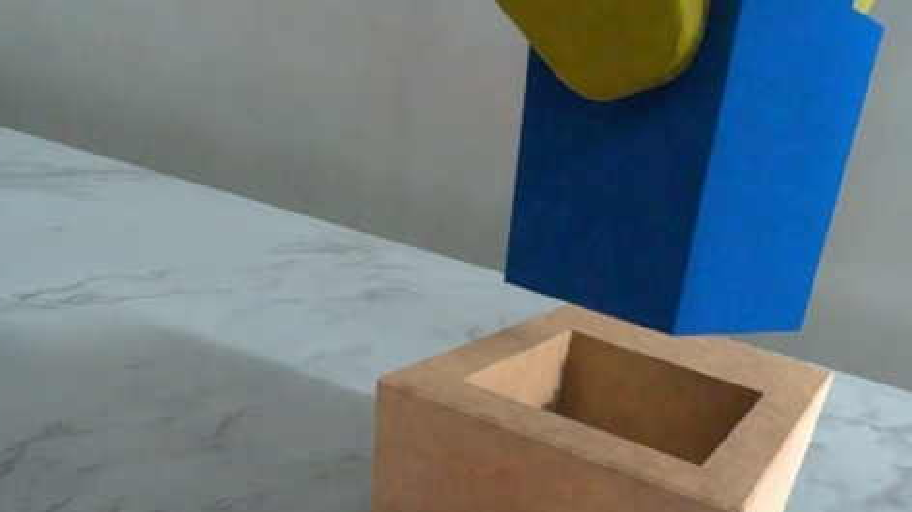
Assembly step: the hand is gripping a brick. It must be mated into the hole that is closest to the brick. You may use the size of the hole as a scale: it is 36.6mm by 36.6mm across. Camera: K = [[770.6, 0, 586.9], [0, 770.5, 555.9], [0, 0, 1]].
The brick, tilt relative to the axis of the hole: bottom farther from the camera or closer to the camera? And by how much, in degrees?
Closer, 6.1 deg
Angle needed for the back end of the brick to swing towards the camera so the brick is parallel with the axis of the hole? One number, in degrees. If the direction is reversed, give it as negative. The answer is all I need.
6.1
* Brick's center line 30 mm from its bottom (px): (700, 68)
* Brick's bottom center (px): (654, 307)
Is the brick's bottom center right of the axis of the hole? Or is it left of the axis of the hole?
Right
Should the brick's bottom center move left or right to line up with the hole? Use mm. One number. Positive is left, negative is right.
1.6
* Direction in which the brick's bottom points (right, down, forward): [-0.16, 0.88, 0.44]
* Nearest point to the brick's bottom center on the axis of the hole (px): (643, 305)
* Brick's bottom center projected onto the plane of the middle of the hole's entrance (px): (636, 388)
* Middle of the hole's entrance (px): (625, 387)
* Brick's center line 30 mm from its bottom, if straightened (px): (709, 68)
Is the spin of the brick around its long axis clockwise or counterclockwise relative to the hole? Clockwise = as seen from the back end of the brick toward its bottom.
Clockwise
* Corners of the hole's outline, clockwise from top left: (460, 379), (571, 329), (765, 393), (701, 466)
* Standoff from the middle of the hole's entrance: 12.5 mm
